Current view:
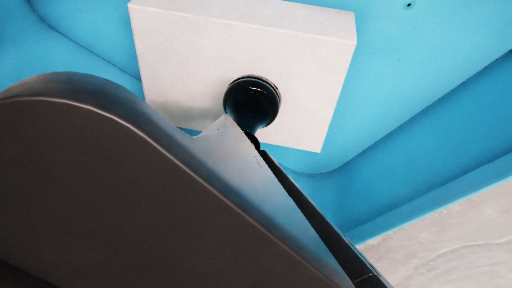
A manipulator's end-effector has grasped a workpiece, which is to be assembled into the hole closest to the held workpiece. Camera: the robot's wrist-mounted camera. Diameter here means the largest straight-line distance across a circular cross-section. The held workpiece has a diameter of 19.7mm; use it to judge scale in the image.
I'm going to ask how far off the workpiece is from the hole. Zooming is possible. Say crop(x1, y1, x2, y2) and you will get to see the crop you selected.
crop(160, 0, 340, 180)
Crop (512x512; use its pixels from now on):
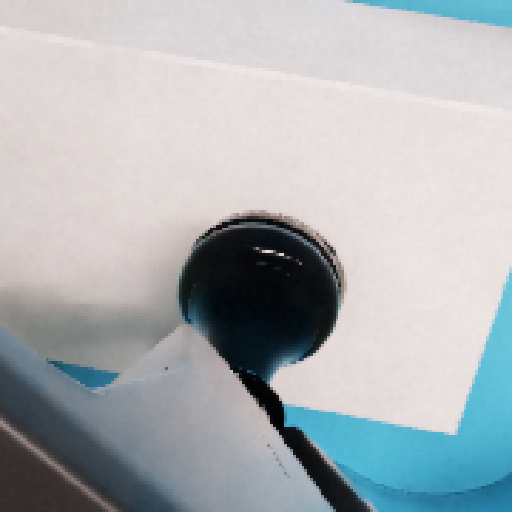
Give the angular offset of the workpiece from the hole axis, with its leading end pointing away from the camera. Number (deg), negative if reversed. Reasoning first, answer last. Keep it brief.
If it were straight, the workpiece would be seen about 38° from end-on
It's seen about 36° from end-on
Its rear end leans 38 - 36 = 2° closer to the camera, so its leading end points farther from the camera
Answer: 2
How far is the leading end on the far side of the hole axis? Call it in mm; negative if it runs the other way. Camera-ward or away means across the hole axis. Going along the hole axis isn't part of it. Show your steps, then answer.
Leading end at (264, 277), hole at (266, 280)
Gap along the axis ≈ 17.2 mm
Pushed straight in, it lands at (286, 202)
Its miss has a component of 80.3 px closer to the camera
Scale that way ≈ 5.8 px/mm
Offset = 80.3 / 5.8 = 13.8 mm
Answer: -13.8
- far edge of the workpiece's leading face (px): (248, 334)
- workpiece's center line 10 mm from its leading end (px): (250, 326)
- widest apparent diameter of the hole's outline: 160 px
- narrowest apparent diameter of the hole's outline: 127 px
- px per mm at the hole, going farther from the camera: 5.4
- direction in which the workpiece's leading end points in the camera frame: [0.16, -0.67, 0.72]
